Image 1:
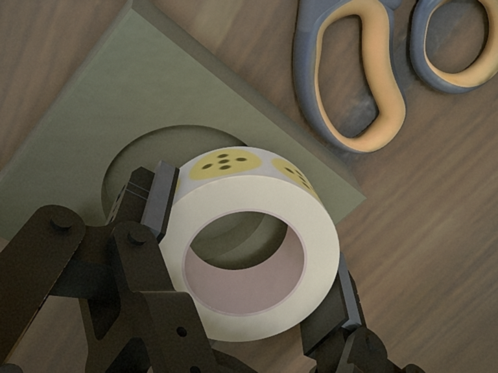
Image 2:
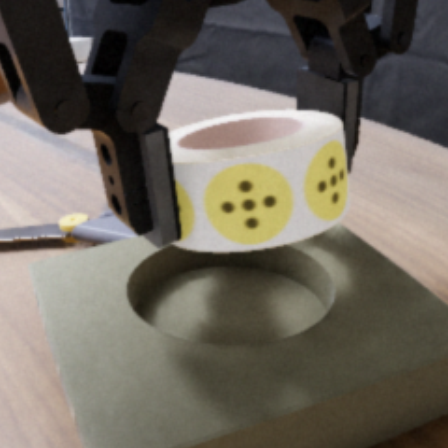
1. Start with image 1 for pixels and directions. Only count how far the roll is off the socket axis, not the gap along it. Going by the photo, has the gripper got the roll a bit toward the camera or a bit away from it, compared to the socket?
A bit away from the camera, 2.1 mm.
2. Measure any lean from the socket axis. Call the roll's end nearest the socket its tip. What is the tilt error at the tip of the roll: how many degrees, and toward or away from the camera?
11° away from the camera
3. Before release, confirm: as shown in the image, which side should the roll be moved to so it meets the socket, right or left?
Left
